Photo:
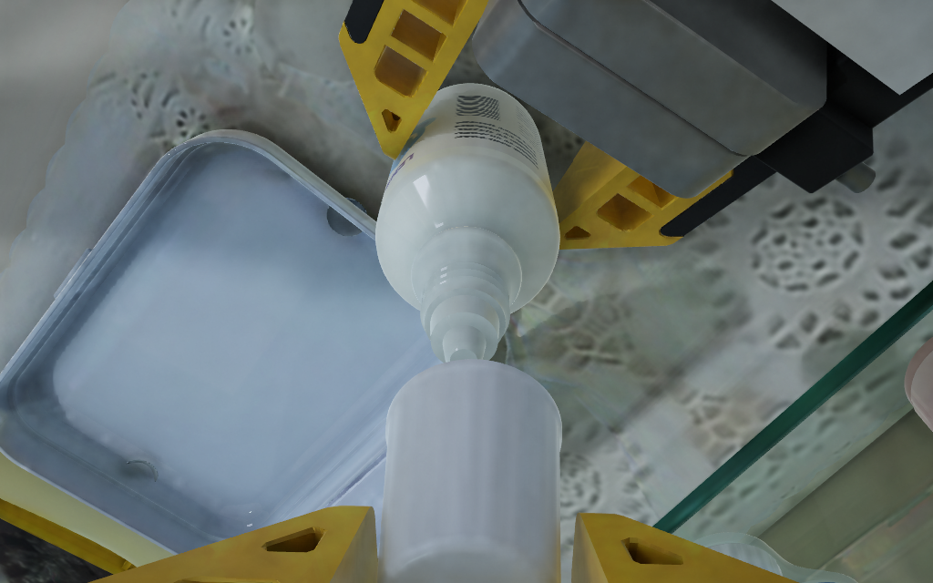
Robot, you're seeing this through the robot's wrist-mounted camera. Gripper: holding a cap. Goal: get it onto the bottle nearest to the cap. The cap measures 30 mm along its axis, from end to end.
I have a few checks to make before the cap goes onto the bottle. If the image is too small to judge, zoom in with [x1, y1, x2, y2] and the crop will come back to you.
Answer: [280, 123, 740, 583]
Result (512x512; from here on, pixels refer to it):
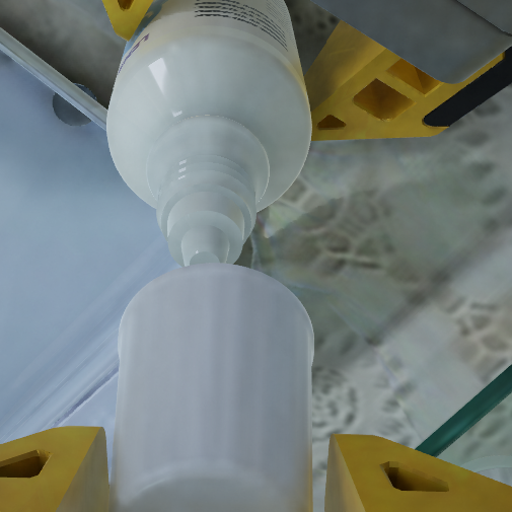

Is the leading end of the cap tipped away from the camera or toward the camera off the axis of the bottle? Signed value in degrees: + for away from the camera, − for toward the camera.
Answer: -1

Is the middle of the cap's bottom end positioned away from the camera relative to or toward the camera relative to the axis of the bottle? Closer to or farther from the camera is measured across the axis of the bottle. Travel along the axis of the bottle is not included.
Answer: Toward

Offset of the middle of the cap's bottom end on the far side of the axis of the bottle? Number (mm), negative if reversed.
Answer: -8.9
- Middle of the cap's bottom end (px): [216, 340]
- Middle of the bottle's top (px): [204, 264]
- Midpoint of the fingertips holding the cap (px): [212, 465]
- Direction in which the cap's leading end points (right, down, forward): [0.03, -0.49, 0.87]

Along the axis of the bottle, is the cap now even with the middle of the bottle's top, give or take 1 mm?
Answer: No
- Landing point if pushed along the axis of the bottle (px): [219, 218]
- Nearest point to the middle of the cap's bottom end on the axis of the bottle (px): [197, 393]
